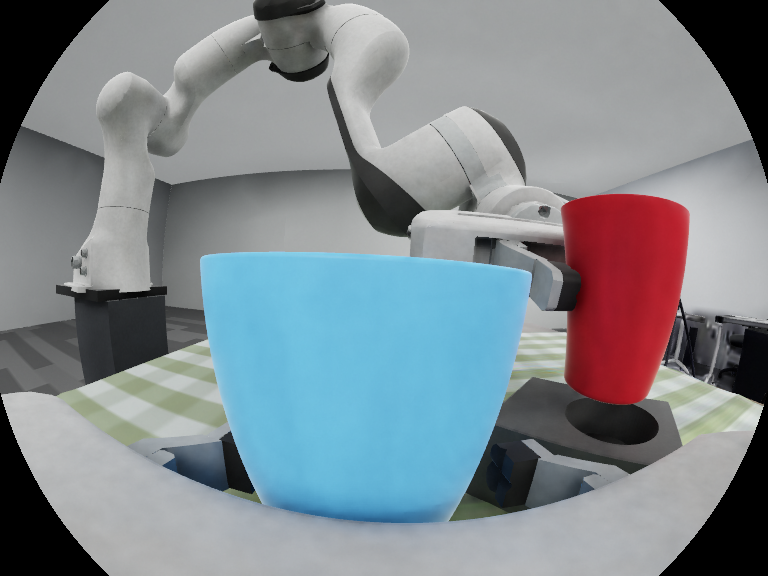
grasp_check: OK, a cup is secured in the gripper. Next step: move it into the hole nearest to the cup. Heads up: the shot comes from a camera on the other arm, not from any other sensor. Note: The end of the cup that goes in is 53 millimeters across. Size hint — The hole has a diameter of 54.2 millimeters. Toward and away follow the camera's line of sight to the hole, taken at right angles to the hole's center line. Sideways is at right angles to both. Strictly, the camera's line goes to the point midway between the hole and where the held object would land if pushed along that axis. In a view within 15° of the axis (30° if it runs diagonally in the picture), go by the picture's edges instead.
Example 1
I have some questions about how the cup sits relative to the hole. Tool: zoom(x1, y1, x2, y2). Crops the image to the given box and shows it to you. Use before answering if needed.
zoom(310, 156, 730, 576)
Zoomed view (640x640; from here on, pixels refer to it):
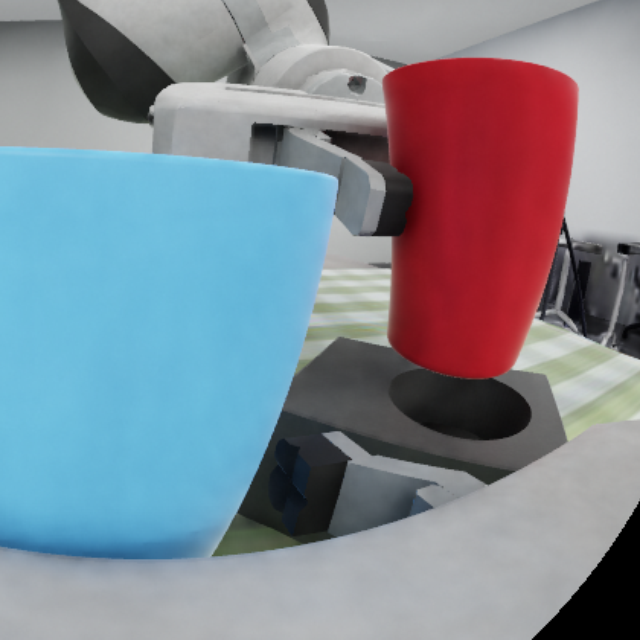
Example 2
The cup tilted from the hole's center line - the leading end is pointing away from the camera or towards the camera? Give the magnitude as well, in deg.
Away, 2 deg
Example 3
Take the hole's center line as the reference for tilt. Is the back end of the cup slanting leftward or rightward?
It slants rightward.
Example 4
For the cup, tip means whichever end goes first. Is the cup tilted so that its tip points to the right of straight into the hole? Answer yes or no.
no
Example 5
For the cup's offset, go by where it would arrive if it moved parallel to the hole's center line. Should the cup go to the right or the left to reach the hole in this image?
The right
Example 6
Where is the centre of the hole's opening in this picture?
[461, 398]
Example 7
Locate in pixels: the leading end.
[451, 348]
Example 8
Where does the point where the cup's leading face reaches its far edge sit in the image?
[457, 327]
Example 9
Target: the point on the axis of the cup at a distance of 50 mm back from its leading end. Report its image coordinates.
[478, 190]
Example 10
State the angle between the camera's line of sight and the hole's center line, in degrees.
67 deg
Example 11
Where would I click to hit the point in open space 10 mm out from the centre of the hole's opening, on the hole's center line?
[469, 370]
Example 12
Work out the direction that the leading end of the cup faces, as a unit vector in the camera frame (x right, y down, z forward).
[-0.04, 0.99, 0.10]
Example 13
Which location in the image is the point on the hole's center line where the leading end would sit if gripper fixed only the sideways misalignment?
[474, 352]
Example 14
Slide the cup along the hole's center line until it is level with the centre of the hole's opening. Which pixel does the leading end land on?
[438, 395]
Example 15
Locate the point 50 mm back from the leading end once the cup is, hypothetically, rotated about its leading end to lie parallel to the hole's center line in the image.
[473, 190]
